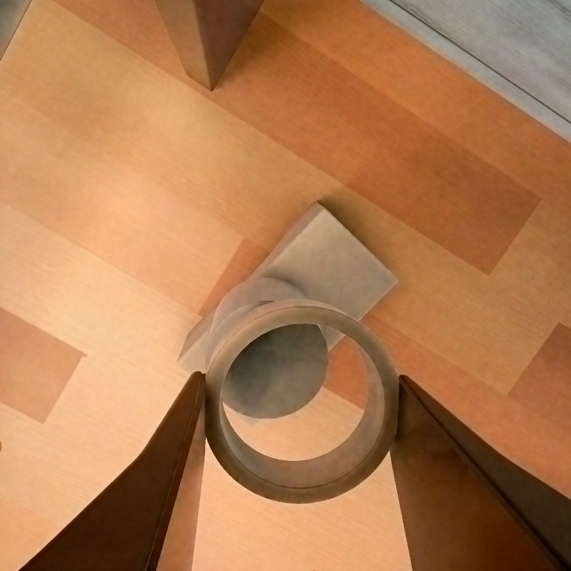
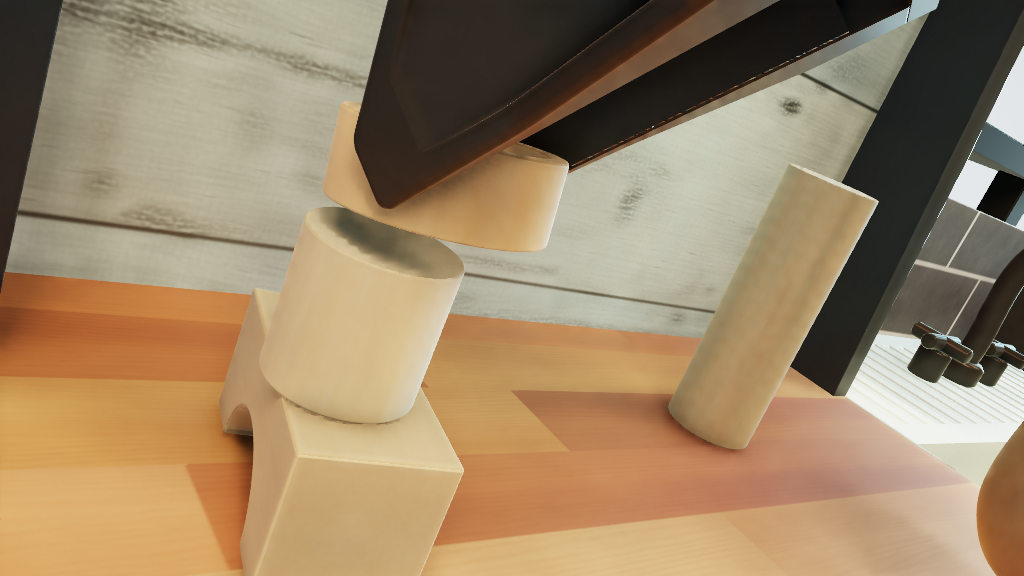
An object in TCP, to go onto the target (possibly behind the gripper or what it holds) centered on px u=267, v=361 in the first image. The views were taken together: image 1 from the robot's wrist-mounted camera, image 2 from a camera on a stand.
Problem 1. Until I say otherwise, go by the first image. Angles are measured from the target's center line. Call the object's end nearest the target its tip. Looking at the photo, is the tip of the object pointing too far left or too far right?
It's pointing too far left.
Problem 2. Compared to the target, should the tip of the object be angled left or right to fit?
Right.
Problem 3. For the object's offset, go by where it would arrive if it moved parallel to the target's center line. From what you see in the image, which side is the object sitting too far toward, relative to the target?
The right
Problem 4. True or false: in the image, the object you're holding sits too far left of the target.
False
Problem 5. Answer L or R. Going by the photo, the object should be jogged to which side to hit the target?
L
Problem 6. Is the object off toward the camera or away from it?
away
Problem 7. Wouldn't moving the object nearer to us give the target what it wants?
Yes
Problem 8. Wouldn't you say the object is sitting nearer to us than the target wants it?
No
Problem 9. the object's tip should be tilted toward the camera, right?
yes
